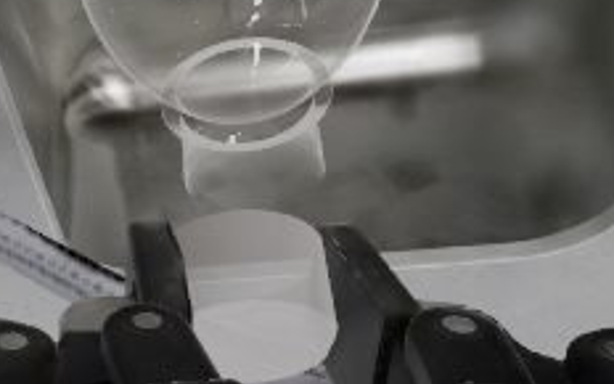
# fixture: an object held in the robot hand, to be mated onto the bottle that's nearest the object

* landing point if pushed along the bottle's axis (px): x=223, y=107
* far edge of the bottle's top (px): x=250, y=153

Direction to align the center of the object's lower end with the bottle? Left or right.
right

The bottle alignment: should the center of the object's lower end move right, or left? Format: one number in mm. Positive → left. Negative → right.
-4.2
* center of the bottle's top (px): x=245, y=103
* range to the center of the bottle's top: 19.5 cm

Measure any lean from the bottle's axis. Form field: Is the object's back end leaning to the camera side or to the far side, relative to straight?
The back end leans 3° to the camera side.
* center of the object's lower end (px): x=238, y=258

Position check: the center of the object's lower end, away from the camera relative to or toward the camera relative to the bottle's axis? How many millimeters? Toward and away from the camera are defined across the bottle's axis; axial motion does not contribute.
0.3 mm away
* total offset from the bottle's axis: 4.3 mm
